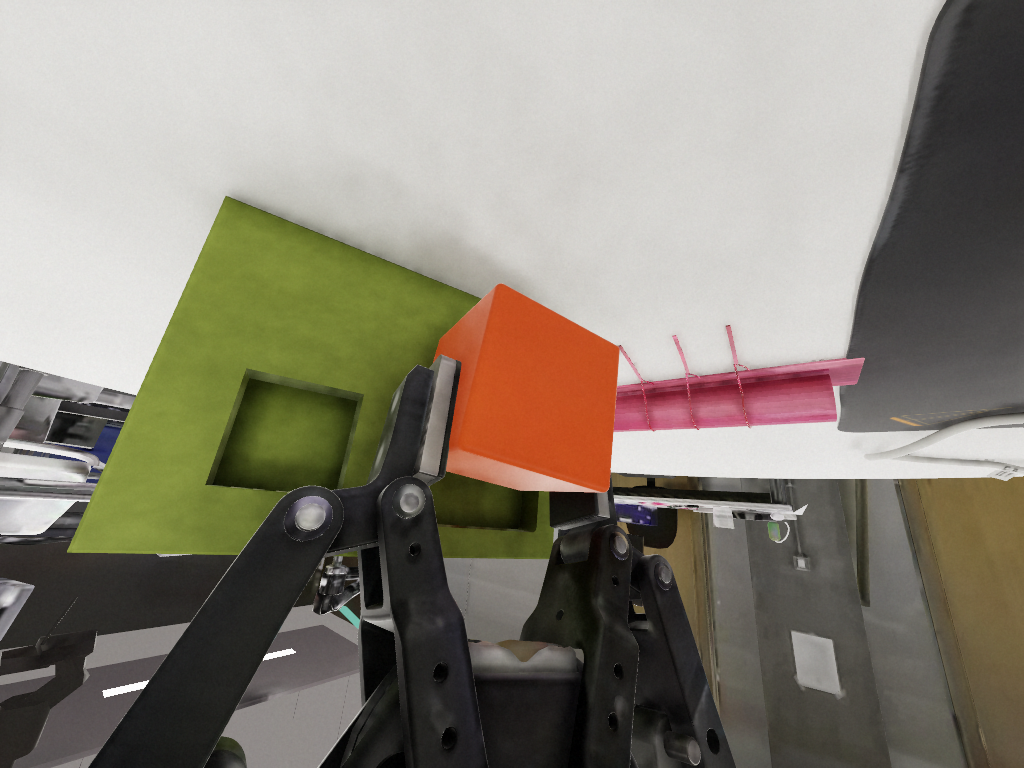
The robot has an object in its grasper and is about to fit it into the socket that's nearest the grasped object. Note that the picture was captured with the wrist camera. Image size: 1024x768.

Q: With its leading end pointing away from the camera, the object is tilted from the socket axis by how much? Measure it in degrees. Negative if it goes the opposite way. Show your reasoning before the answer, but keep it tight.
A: If it were straight, the object would be seen about 29° from end-on
It's seen about 28° from end-on
Its tail end leans 29 - 28 = 1° nearer to the camera, so its leading end points further from the camera
=> 1

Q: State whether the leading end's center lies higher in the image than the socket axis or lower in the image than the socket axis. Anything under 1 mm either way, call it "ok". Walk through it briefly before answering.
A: Leading end at (480, 415), socket at (491, 465)
Gap along the axis ≈ 8.9 mm
Pushed straight in, it lands at (470, 418)
Its miss has a component of 49.9 px toward the top of the picture
Scale that way ≈ 2.38 px/mm
Offset = 49.9 / 2.38 = 21.0 mm
=> higher

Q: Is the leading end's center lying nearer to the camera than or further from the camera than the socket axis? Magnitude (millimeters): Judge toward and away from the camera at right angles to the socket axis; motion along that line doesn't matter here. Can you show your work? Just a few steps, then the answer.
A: Leading end at (480, 415), socket at (491, 465)
Gap along the axis ≈ 8.9 mm
Pushed straight in, it lands at (470, 418)
Its miss has a component of 11.9 px nearer to the camera
Scale that way ≈ 2.1 px/mm
Offset = 11.9 / 2.1 = 5.7 mm
=> nearer, 5.7 mm

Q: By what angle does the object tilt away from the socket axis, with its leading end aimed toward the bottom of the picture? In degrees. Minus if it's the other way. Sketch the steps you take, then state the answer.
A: Leading end at (480, 415)
30 mm back along its center line: (520, 400)
If it were straight, that would be at (521, 401)
The difference has a component of 1.1 px toward the top of the picture
At about 2.98 px/mm, that's 1.1 / 2.98 = 0.4 mm
Its tail end leans asin(0.4 / 30) = 1° that way, so its leading end points toward the bottom of the picture
=> 1

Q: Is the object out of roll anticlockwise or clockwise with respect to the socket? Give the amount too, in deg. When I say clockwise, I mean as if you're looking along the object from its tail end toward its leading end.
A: clockwise, 6 degrees

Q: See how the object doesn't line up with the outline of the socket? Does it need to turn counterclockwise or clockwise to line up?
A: counterclockwise

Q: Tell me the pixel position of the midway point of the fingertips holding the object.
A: (513, 391)

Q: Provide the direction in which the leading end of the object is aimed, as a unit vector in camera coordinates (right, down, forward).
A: [-0.52, 0.24, 0.82]
